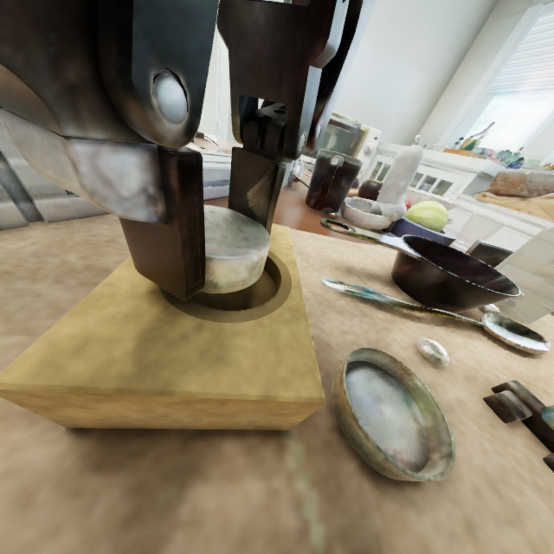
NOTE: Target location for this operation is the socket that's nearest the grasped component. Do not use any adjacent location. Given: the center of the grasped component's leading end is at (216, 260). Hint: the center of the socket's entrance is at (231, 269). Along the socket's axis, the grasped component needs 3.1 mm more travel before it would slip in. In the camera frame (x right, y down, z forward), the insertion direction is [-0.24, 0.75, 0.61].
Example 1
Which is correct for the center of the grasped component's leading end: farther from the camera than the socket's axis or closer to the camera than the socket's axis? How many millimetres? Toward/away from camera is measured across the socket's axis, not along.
farther, 1.3 mm
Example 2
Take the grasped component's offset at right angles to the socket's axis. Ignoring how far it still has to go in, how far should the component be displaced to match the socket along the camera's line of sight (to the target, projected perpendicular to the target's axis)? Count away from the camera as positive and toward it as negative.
-1.3 mm
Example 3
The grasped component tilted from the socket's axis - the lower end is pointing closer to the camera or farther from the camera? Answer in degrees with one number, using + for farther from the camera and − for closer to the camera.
-0.3
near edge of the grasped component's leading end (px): (212, 295)
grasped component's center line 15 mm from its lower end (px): (218, 228)
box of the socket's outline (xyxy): [172, 242, 281, 310]
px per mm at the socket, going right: 2.3
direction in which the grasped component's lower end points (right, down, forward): [-0.26, 0.76, 0.60]
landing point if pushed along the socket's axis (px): (216, 266)
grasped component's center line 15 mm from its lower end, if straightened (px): (218, 228)
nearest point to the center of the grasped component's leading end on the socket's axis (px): (232, 263)
